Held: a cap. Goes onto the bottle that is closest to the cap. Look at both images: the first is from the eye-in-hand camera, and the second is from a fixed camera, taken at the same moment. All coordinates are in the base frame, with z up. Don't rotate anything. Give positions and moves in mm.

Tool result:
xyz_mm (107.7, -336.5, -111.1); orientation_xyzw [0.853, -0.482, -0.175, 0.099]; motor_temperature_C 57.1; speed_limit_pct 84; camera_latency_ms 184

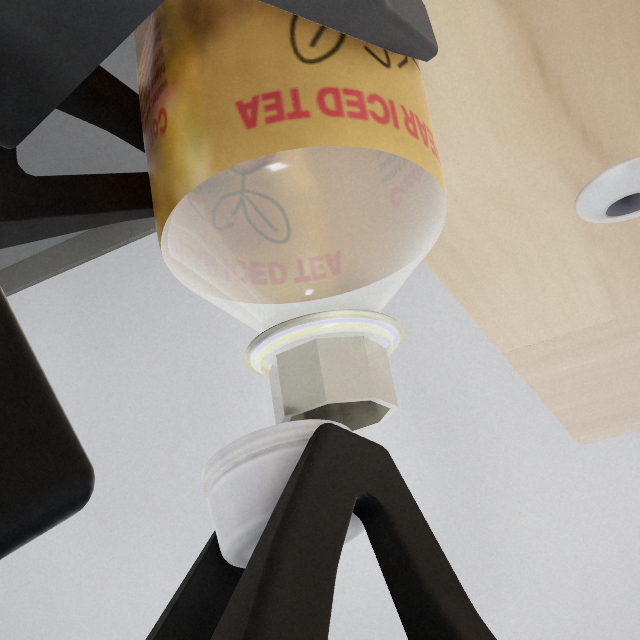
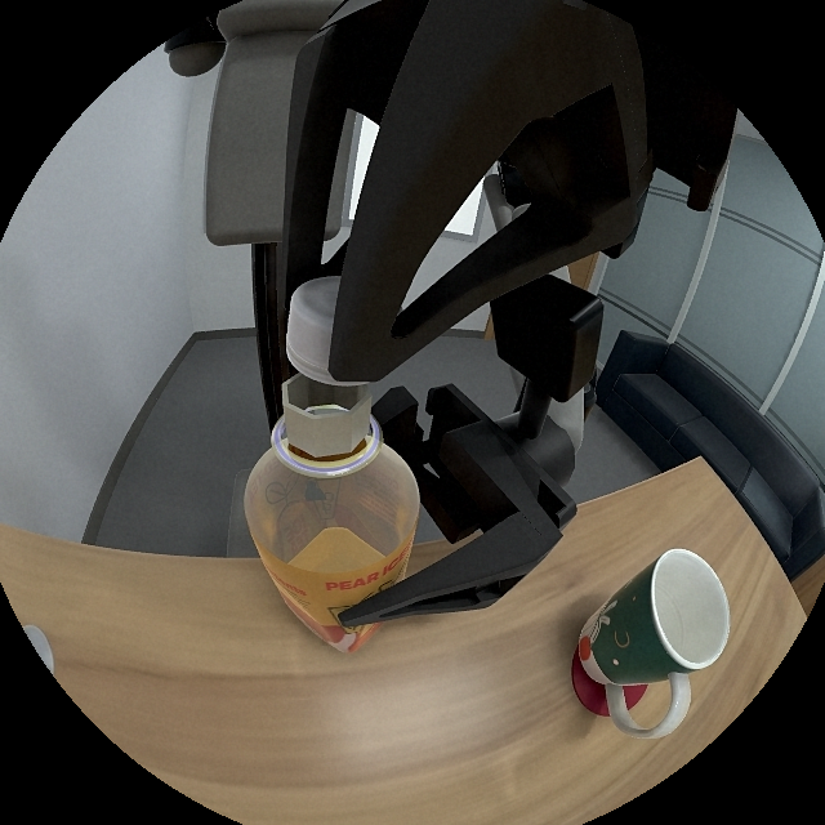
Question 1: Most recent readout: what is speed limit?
84%
